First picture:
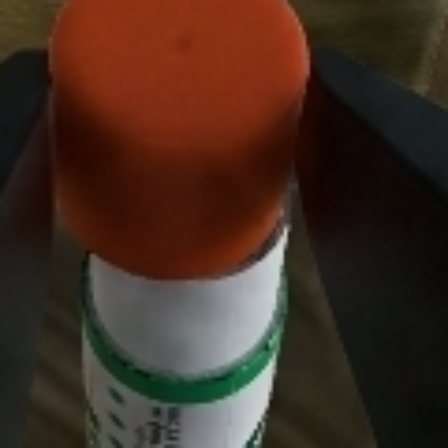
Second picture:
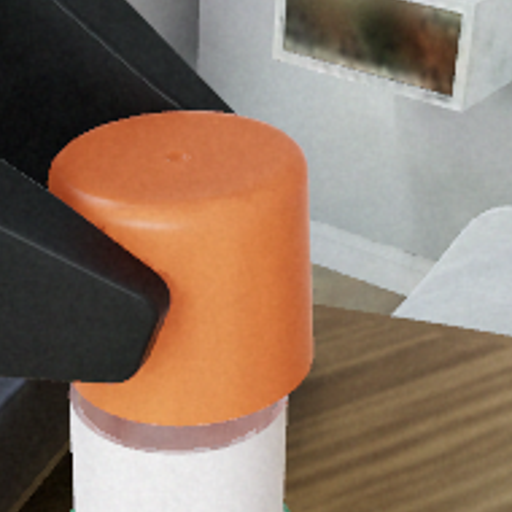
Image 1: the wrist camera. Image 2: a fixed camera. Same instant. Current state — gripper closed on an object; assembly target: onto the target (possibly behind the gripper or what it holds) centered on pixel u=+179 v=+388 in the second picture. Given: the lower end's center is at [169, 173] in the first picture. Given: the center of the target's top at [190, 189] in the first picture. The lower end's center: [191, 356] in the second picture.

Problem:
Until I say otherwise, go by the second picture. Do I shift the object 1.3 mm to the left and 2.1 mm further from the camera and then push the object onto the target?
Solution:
Not yet. That move goes the wrong way. Swing the object's rear end 3 degrees to the right, pivoting on its lower end. Shift the object 1.3 mm to the left and 2.1 mm nearer to the camera. Then guide it straight on.
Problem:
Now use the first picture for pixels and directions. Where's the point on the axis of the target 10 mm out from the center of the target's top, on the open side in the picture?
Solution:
[194, 133]
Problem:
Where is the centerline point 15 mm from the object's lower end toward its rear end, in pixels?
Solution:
[175, 90]
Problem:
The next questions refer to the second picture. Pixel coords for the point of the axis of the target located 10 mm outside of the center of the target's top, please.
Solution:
[178, 307]
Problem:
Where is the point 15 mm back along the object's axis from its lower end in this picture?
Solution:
[182, 230]
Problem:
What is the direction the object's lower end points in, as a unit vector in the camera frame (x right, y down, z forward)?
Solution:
[0.02, 0.88, 0.48]
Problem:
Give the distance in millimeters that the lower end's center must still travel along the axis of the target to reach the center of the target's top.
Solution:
2.6 mm
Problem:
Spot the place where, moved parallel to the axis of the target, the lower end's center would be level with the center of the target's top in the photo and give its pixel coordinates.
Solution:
[191, 376]
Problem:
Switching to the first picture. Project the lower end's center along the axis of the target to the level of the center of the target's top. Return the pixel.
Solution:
[168, 186]
